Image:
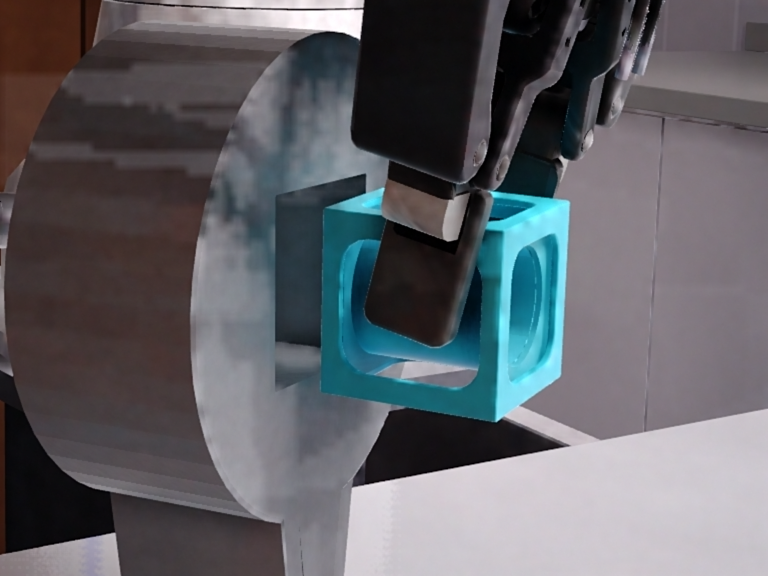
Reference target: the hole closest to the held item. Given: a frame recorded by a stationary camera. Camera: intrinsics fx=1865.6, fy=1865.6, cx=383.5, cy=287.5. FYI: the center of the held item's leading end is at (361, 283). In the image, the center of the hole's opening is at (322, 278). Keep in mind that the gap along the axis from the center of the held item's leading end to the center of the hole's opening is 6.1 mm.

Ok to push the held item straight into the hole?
No. Move the held item 9 mm to the near side. Then guide it straight in.
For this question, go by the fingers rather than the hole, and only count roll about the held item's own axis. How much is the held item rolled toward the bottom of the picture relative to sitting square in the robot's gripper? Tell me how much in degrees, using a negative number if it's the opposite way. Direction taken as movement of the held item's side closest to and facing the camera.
2.3
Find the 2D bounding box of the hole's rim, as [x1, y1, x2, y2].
[274, 166, 366, 398]
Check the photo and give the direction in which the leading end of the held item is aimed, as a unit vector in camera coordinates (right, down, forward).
[-0.91, -0.13, 0.40]
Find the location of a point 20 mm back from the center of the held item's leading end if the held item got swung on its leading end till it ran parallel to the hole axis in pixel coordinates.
(436, 292)
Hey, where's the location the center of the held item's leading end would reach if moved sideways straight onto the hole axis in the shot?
(345, 281)
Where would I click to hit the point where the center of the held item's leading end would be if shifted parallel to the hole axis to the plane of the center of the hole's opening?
(339, 280)
